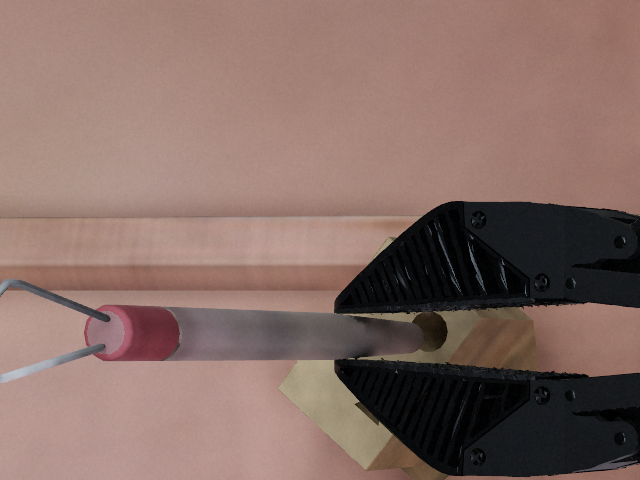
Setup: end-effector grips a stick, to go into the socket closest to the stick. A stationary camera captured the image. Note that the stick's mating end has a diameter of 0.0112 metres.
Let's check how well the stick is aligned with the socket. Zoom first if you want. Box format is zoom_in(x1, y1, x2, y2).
zoom_in(360, 290, 480, 410)
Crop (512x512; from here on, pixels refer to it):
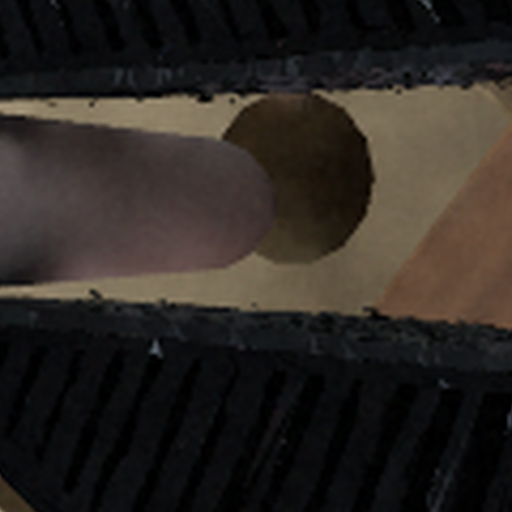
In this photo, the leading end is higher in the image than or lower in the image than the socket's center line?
Lower
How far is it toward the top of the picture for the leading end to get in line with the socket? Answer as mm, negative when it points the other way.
2
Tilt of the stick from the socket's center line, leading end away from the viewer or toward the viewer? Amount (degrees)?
0°
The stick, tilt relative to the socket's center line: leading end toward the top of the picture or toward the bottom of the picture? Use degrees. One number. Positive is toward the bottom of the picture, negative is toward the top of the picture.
0
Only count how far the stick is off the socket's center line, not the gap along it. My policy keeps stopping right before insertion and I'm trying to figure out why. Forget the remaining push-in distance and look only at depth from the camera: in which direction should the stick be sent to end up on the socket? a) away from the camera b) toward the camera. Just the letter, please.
a
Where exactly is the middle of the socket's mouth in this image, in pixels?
(292, 177)
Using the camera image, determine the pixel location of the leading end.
(234, 204)
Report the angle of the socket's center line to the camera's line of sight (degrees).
23°
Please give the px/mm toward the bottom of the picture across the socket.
14.6
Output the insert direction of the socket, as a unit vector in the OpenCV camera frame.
[0.44, 0.05, 0.90]
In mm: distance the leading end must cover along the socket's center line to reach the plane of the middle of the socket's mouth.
14 mm
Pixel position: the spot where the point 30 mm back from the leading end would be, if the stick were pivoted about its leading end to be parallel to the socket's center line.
(47, 198)
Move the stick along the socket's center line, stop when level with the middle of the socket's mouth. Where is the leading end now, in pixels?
(314, 206)
